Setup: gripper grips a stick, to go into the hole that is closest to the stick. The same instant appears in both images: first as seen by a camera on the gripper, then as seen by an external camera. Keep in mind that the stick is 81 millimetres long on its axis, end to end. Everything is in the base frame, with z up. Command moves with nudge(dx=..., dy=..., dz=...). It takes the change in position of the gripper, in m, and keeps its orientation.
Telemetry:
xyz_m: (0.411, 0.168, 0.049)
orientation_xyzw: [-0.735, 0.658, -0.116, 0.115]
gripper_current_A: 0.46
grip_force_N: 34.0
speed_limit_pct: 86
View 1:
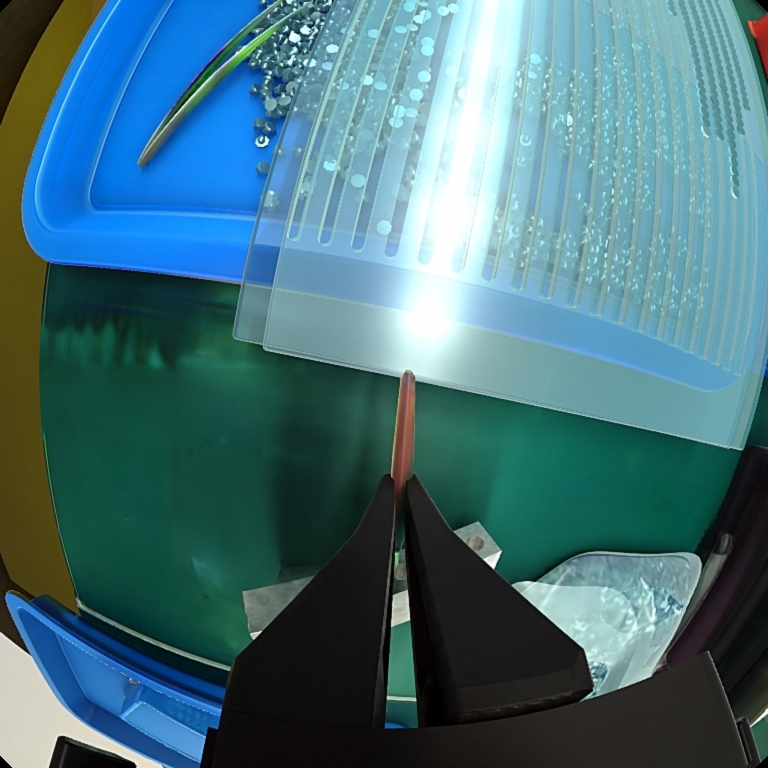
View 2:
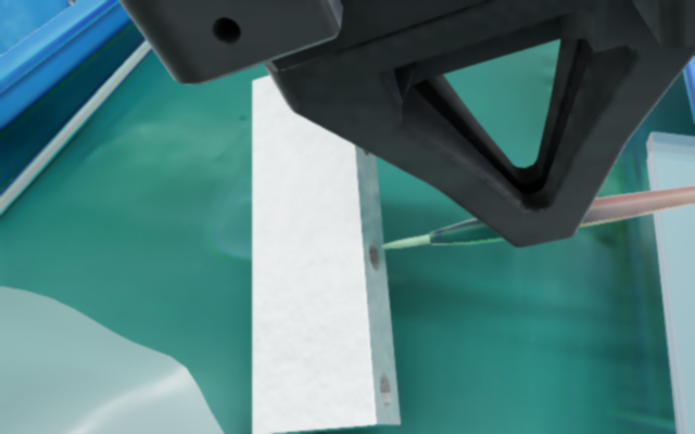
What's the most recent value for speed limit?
86%
